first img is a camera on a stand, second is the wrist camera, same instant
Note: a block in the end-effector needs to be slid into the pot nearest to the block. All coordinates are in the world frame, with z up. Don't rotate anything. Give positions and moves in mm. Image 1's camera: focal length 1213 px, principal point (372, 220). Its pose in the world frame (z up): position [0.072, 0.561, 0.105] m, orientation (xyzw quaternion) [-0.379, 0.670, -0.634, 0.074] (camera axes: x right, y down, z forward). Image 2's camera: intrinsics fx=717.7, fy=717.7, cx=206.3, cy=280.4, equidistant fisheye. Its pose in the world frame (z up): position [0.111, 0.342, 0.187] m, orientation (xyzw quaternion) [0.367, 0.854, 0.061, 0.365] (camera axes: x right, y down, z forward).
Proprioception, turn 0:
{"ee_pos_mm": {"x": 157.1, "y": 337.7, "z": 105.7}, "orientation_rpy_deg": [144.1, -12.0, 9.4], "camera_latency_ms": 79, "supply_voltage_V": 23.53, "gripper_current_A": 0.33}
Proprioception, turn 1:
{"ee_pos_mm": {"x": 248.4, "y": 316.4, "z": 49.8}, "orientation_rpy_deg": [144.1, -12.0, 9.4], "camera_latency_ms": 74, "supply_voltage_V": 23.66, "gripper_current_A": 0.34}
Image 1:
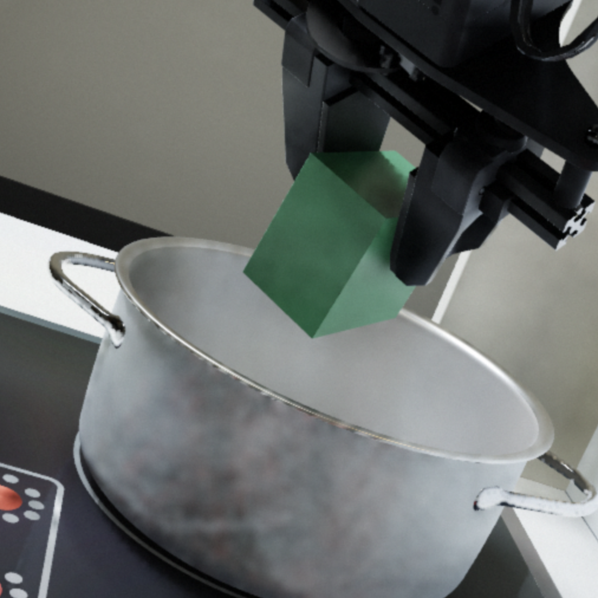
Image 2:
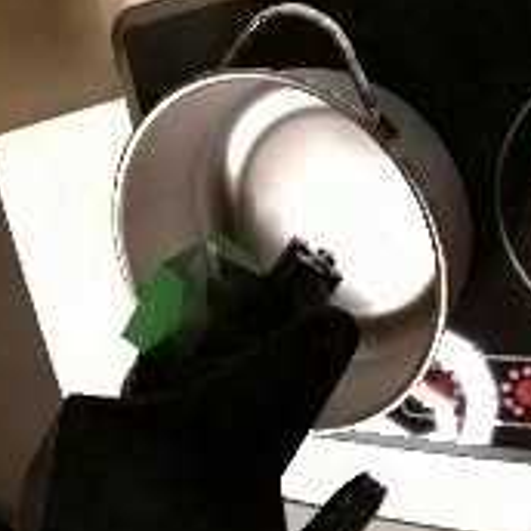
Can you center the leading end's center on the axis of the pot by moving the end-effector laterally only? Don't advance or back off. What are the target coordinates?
{"x": 242.5, "y": 310.3, "z": 49.8}
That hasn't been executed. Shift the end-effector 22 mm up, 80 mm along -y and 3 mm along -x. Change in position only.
{"x": -3.0, "y": -80.0, "z": 22.0}
